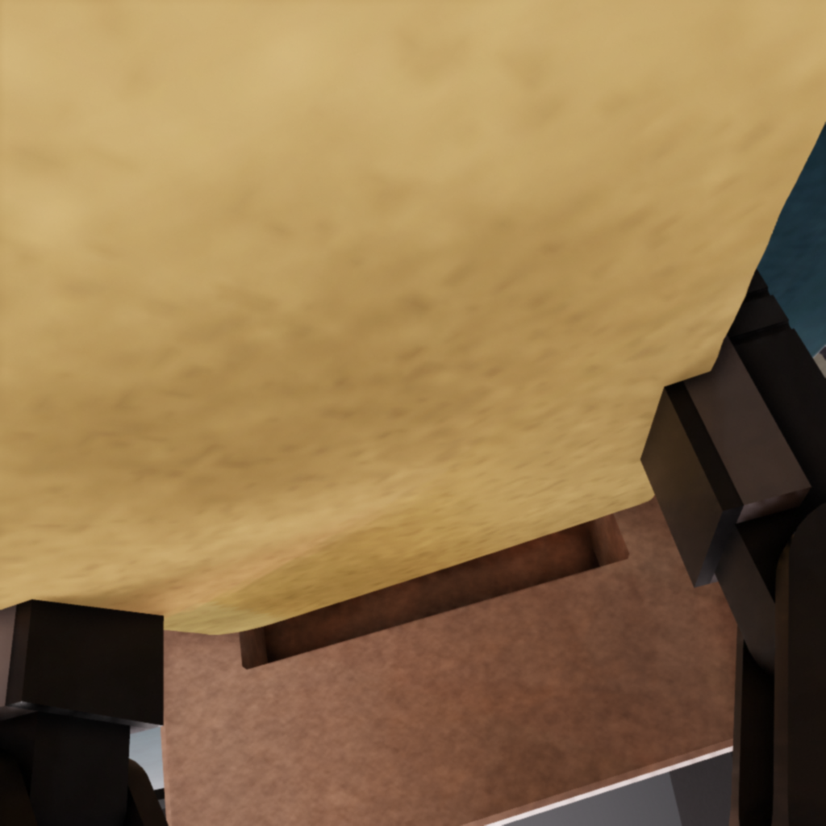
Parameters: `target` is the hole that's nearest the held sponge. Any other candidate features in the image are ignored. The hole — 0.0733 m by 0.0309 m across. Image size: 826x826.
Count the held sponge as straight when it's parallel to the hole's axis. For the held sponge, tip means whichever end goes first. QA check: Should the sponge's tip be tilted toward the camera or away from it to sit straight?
The tip should be tilted 11° toward the camera.
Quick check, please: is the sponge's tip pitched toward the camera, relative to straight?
No
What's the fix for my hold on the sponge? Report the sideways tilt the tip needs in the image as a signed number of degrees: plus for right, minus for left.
-10°
